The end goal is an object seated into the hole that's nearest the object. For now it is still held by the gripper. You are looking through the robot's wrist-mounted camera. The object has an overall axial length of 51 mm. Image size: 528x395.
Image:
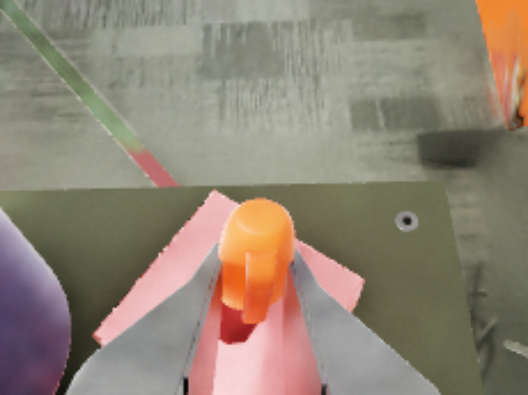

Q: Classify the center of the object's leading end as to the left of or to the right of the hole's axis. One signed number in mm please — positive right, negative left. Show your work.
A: Leading end at (251, 289), hole at (232, 306)
Gap along the axis ≈ 6.8 mm
Pushed straight in, it lands at (252, 297)
Its miss has a component of 20.9 px right
Scale that way ≈ 3.03 px/mm
Offset = 20.9 / 3.03 = 6.9 mm
So: 6.9
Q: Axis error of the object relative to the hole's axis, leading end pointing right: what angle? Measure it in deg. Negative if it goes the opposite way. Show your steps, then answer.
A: Leading end at (251, 289)
50 mm back along its center line: (261, 219)
If it were straight, that would be at (245, 213)
The difference has a component of 15.8 px right
At about 4.06 px/mm, that's 15.8 / 4.06 = 3.9 mm
Its upper end leans asin(3.9 / 50) = 4° that way, so its leading end points left
So: -4
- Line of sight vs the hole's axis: 21°
